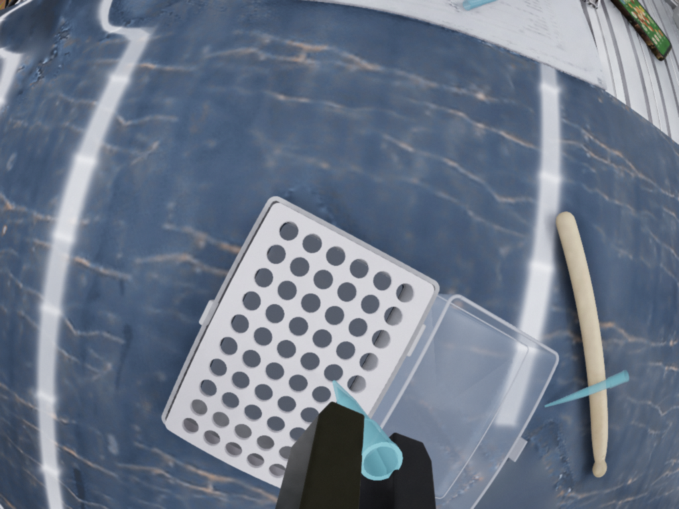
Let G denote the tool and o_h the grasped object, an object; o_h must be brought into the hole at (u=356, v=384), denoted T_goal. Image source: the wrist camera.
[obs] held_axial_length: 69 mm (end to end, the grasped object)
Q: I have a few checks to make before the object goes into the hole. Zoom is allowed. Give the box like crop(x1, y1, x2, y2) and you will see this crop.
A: crop(290, 330, 400, 440)
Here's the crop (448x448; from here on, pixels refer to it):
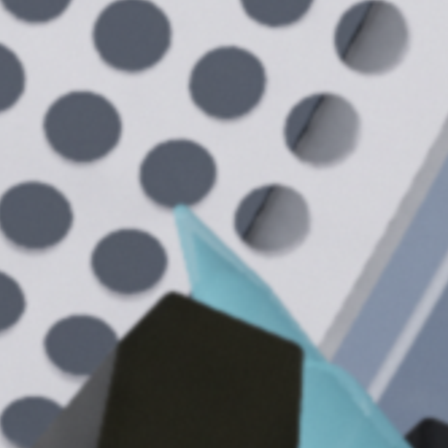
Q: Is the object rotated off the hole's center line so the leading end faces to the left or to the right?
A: left
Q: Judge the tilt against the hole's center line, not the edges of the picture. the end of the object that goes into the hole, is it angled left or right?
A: left
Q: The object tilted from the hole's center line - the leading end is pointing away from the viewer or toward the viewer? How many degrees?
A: away, 1.2°
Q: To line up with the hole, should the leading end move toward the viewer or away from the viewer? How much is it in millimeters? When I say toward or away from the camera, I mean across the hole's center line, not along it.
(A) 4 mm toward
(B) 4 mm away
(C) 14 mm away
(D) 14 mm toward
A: B
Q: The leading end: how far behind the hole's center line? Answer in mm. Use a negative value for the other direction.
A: -4
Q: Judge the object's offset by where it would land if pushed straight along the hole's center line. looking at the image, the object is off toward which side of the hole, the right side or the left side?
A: the left side
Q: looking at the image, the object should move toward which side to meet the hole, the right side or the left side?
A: the right side
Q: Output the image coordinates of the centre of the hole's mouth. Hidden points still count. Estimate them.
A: (273, 221)
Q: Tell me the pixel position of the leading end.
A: (181, 212)
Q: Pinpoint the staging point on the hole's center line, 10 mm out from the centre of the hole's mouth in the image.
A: (286, 253)
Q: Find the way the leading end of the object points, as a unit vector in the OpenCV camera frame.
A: [-0.15, 0.12, 0.98]
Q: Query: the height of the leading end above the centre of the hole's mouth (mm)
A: 2 mm
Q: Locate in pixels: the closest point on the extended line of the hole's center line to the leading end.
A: (274, 226)
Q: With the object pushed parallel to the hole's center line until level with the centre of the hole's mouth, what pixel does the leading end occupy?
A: (180, 207)
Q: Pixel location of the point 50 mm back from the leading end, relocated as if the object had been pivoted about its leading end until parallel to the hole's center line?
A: (226, 436)
